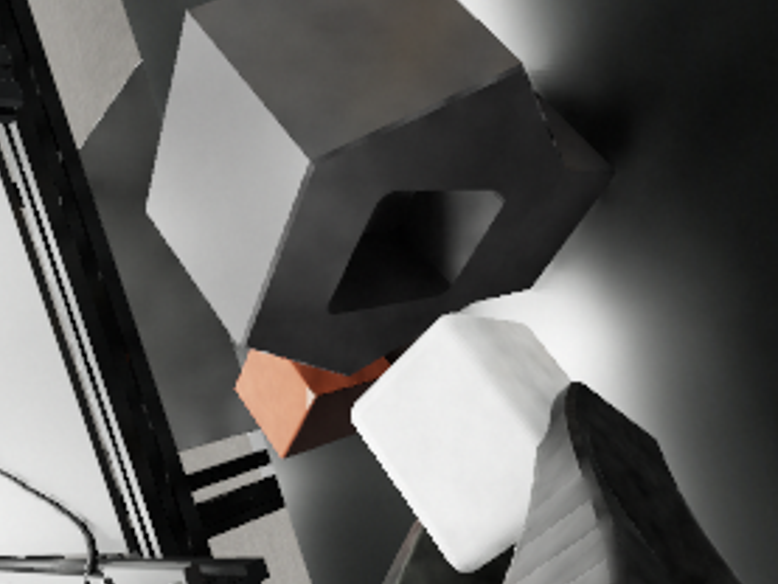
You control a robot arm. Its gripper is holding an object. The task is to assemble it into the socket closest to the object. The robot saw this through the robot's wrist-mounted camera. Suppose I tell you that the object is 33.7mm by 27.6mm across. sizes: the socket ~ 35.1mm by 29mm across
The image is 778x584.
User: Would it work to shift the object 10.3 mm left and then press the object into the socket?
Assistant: No. That move goes the wrong way. Tilt the object's back end 3 degrees to the near side, pivoting on its leading end. Turn it 18 degrees counterclockwise, as seen from its back end. Move the object 10.3 mm right. Then push it straight in.

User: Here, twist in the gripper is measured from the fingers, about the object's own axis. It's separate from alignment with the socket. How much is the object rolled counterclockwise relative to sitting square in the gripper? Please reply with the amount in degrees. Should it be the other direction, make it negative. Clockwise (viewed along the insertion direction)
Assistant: -9
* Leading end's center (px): (438, 360)
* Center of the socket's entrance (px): (419, 251)
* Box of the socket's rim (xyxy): [322, 189, 512, 316]
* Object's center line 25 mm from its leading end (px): (519, 468)
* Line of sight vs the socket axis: 61 degrees
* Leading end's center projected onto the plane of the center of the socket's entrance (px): (378, 285)
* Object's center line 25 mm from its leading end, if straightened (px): (521, 464)
